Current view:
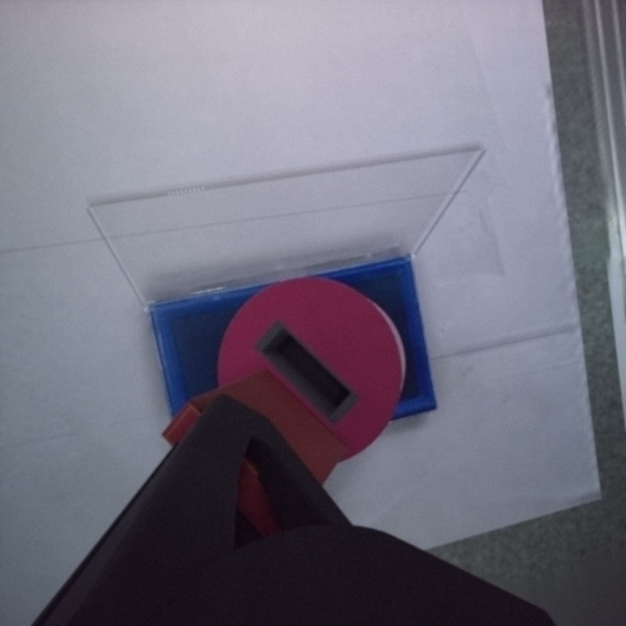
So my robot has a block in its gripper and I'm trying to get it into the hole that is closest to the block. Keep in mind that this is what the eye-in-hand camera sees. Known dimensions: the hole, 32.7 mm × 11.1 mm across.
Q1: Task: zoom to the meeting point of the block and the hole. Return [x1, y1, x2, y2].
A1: [190, 230, 490, 530]
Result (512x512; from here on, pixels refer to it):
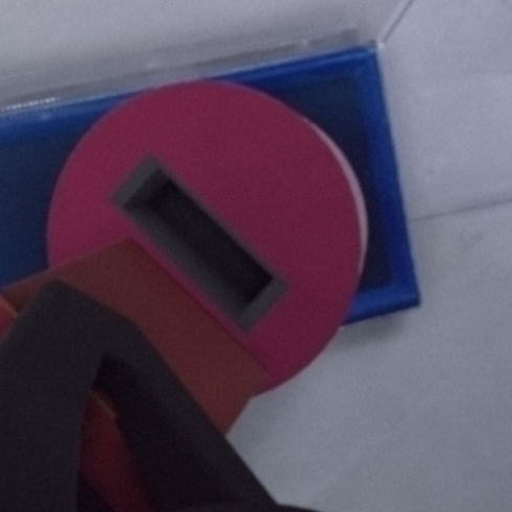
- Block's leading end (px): (180, 322)
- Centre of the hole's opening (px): (197, 241)
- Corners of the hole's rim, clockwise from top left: (157, 166), (274, 278), (237, 318), (122, 206)
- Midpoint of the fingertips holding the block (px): (63, 333)
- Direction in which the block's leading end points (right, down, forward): [0.28, -0.04, 0.96]
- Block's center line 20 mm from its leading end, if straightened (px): (145, 347)
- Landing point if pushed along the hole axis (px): (215, 298)
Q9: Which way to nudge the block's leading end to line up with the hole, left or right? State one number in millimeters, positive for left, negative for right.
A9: 3.8
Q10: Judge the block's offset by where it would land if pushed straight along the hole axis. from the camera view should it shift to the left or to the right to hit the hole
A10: to the left
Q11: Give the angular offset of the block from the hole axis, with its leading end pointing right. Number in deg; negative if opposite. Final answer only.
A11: 4
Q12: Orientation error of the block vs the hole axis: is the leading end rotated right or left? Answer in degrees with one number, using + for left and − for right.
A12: -4
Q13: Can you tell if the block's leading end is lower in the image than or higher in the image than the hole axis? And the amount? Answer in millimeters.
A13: Lower, 11.3 mm
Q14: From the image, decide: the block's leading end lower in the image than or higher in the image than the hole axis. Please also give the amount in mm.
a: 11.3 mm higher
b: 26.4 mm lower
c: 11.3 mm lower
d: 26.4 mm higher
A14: c
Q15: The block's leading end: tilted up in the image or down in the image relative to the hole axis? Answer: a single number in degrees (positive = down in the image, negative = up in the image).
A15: -4
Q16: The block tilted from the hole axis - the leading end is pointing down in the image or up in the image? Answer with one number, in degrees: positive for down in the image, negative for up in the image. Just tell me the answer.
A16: -4
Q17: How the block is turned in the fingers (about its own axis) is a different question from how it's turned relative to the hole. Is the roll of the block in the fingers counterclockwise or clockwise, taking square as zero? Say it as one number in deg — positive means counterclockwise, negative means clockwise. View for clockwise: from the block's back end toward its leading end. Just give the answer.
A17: 1
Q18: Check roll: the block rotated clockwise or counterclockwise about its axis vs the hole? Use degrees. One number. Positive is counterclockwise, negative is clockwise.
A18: 0
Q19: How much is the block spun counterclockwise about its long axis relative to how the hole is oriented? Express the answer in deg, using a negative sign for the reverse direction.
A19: 0
